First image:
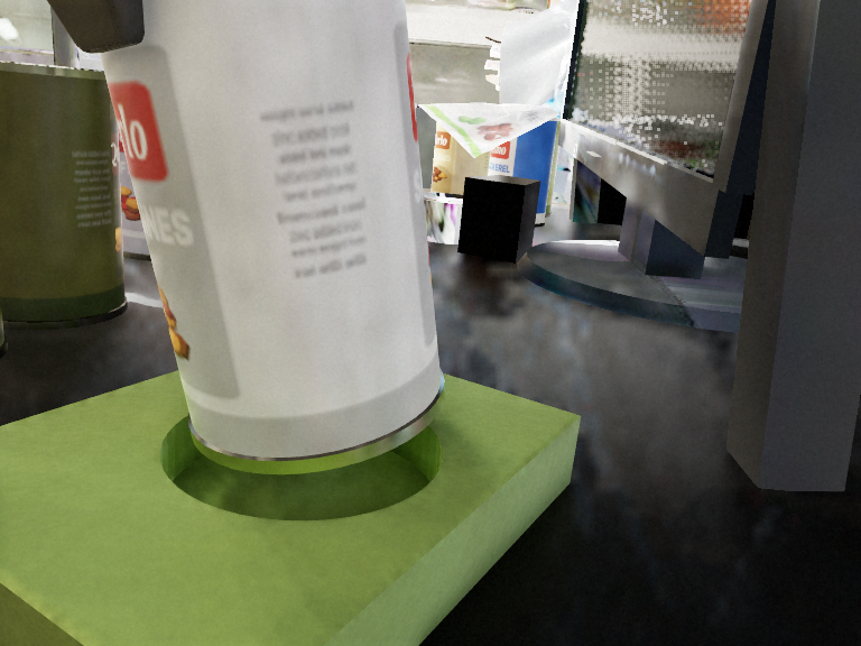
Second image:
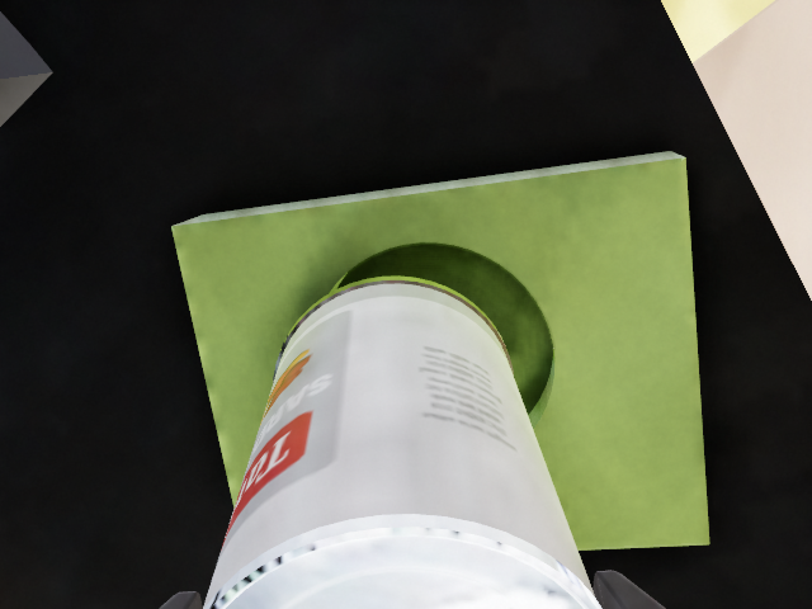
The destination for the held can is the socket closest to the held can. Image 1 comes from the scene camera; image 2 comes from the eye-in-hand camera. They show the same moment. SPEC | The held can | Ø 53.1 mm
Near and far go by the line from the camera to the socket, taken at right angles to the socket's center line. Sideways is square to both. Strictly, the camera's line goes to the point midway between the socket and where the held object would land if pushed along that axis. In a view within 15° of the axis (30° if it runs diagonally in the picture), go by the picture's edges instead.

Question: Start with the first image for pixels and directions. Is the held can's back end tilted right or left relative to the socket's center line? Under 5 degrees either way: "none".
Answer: left
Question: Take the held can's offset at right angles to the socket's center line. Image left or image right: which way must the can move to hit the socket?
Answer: Image left
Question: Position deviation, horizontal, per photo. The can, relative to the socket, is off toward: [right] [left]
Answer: Right
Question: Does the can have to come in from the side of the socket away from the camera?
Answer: Yes
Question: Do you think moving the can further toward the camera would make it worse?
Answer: No
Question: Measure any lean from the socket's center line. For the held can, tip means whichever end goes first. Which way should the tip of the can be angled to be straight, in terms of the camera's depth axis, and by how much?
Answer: Toward the camera, 4°
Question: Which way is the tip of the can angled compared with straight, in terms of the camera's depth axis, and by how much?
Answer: Away from the camera, 4°
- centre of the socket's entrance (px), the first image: (306, 442)
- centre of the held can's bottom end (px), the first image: (320, 401)
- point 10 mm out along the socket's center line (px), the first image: (308, 397)
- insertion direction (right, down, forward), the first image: [-0.09, 0.95, 0.29]
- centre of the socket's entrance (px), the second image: (429, 363)
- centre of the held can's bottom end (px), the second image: (394, 389)
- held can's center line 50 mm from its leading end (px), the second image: (397, 525)
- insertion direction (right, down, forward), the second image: [0.16, -0.26, 0.95]
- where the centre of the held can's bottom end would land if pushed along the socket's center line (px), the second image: (398, 381)
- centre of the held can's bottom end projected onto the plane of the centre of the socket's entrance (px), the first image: (319, 425)
